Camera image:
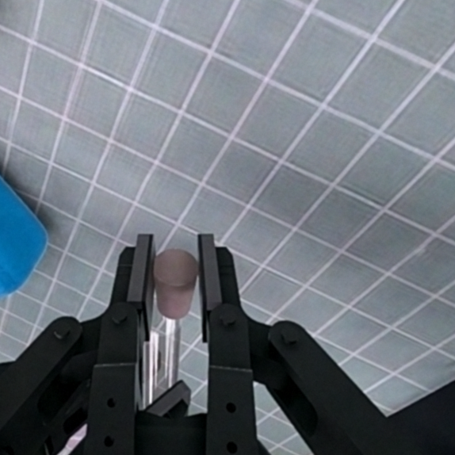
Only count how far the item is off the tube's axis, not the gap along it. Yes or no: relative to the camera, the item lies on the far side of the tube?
No

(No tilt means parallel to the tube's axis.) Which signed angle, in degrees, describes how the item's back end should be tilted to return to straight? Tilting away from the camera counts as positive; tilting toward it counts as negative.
+3.0°

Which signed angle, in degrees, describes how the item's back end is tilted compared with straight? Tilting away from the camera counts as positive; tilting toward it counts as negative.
-3.0°

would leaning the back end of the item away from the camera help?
yes

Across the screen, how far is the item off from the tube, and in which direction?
4.9 mm to the right

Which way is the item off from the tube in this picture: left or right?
right

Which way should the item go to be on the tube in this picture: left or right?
left
